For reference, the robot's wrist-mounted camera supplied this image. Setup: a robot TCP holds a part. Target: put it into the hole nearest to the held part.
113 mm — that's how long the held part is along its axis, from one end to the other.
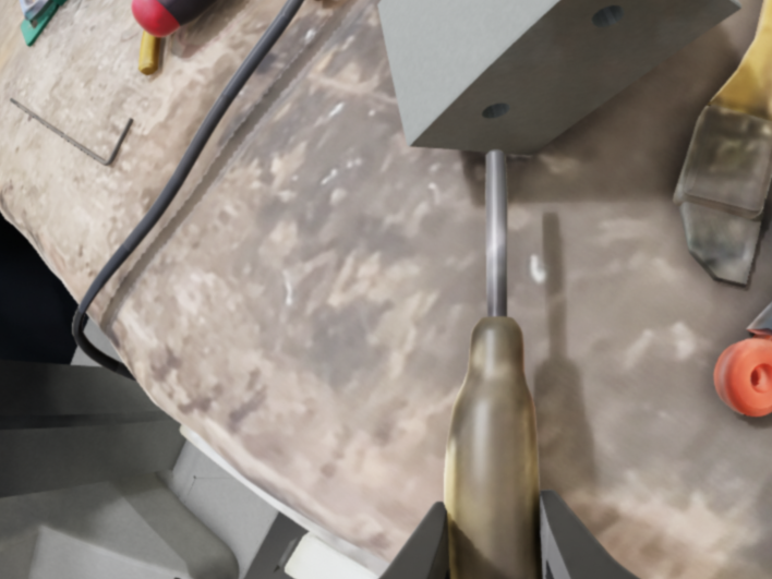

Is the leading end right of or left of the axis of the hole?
left

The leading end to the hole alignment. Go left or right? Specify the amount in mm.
2.6 mm right

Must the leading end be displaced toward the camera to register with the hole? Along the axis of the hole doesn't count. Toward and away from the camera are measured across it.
yes

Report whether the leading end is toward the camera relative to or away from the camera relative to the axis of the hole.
away

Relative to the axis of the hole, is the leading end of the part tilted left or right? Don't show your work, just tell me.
right

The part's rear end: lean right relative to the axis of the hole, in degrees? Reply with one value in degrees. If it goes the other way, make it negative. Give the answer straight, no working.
-14
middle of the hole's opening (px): [495, 110]
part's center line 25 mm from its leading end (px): [497, 259]
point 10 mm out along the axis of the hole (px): [507, 149]
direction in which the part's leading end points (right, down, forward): [-0.03, -0.97, 0.26]
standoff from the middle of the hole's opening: 7.7 mm
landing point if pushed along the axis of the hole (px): [487, 123]
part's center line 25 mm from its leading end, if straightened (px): [526, 255]
